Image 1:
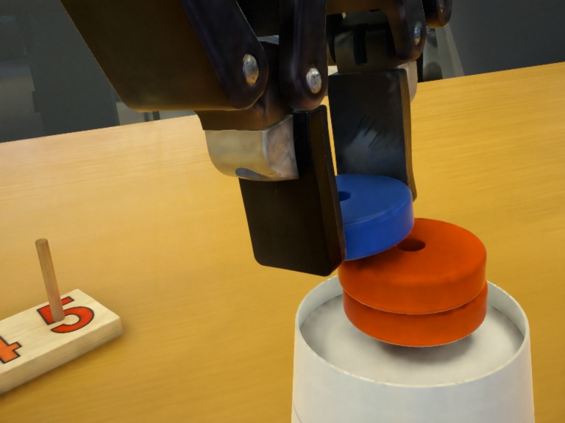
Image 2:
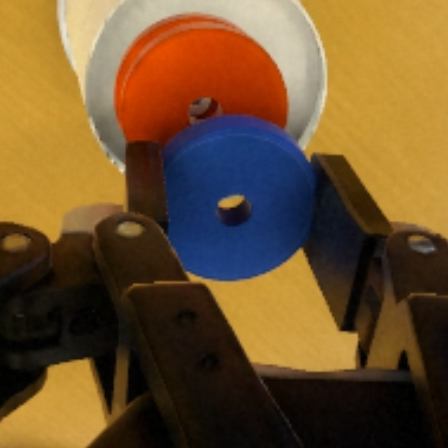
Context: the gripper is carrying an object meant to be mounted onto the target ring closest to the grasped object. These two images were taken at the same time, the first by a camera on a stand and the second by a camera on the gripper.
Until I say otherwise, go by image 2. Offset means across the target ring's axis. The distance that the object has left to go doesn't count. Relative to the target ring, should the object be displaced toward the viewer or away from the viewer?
Toward the viewer
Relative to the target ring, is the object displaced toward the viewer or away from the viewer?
Away from the viewer
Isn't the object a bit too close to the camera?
No
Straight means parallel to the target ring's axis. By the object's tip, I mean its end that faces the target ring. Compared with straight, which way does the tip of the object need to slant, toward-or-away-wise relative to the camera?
Away from the camera
